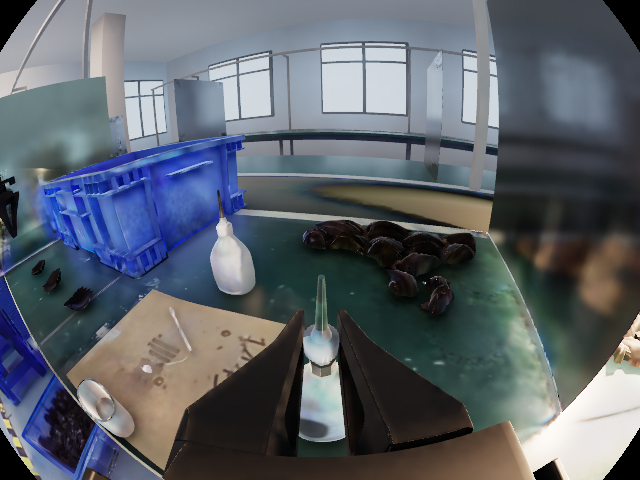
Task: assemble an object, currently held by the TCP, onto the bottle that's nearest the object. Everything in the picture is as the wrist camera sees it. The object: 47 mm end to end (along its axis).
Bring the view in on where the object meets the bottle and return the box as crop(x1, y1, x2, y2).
crop(240, 230, 390, 380)
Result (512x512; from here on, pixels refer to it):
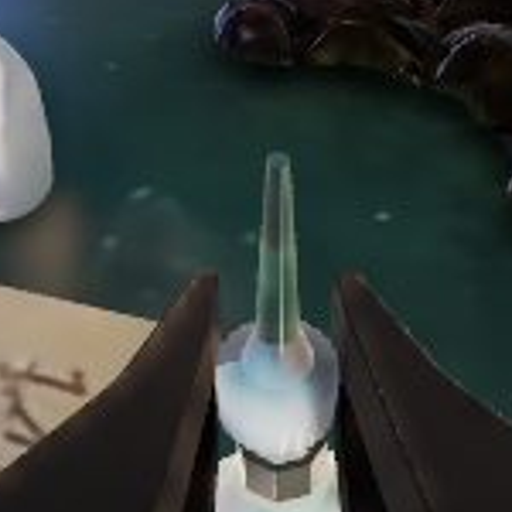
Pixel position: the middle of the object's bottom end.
(277, 403)
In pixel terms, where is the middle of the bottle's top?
(281, 435)
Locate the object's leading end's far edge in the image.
(275, 354)
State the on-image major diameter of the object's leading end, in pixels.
122
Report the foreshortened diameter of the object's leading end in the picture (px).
102
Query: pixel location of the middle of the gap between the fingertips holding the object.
(275, 307)
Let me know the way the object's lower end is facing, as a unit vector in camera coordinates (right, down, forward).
[0.00, 0.81, 0.59]
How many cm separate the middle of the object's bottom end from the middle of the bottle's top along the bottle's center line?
0.31 cm
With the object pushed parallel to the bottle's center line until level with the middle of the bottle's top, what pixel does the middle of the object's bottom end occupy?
(277, 417)
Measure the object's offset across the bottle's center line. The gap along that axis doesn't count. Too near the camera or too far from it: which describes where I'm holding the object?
Too far from it.
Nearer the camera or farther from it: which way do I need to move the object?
Nearer the camera.
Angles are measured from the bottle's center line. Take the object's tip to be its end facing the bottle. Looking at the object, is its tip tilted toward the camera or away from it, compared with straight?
away
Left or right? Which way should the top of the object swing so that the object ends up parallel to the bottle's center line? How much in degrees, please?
1 degree left
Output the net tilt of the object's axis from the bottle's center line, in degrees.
9
